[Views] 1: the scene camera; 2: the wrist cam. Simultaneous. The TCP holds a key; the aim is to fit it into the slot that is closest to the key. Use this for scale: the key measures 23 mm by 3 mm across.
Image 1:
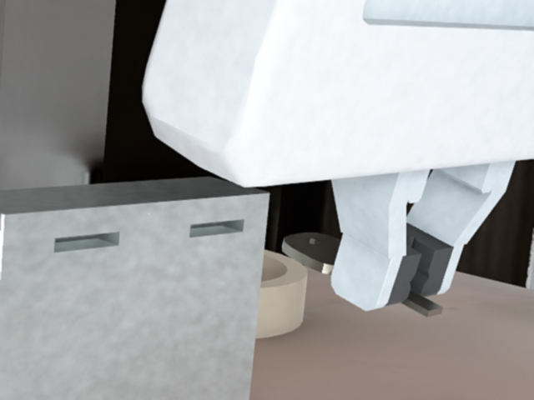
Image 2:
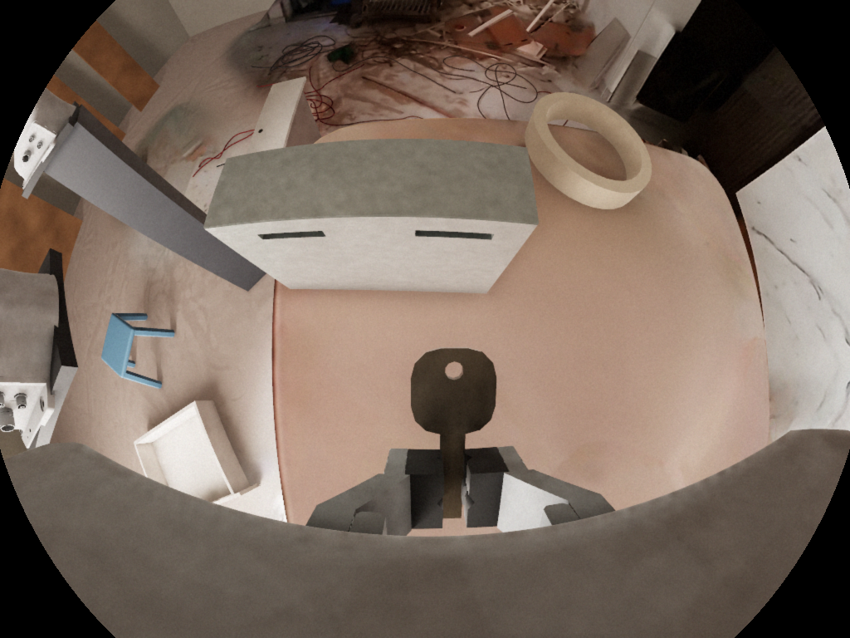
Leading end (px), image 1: [296, 238]
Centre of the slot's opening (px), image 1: [217, 228]
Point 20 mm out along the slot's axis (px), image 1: [261, 241]
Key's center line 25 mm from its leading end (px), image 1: [358, 270]
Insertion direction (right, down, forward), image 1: [-0.72, -0.19, 0.67]
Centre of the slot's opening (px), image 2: [454, 234]
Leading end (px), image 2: [454, 347]
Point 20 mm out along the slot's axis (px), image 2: [454, 297]
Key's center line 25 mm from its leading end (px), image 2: [452, 435]
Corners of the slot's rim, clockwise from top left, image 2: [414, 230], [494, 234], [491, 239], [415, 236]
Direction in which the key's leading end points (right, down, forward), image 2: [0.00, -1.00, -0.01]
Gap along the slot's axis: 34.9 mm
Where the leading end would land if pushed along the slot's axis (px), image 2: [454, 228]
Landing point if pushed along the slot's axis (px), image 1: [217, 215]

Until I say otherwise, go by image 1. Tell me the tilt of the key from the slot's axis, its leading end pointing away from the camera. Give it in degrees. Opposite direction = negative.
-5

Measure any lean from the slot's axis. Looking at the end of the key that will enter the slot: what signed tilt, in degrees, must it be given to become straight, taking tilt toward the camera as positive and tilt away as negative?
-5°

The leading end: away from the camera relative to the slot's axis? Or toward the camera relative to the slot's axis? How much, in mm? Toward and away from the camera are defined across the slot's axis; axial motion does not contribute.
1.4 mm toward

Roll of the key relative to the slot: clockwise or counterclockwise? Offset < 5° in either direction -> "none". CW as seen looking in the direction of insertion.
none

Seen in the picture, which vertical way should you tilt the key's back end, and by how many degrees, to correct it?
Up, 10°

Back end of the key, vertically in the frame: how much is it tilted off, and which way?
10°, down

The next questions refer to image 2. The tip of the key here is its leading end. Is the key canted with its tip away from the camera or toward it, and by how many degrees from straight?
Tip toward the camera, 11°
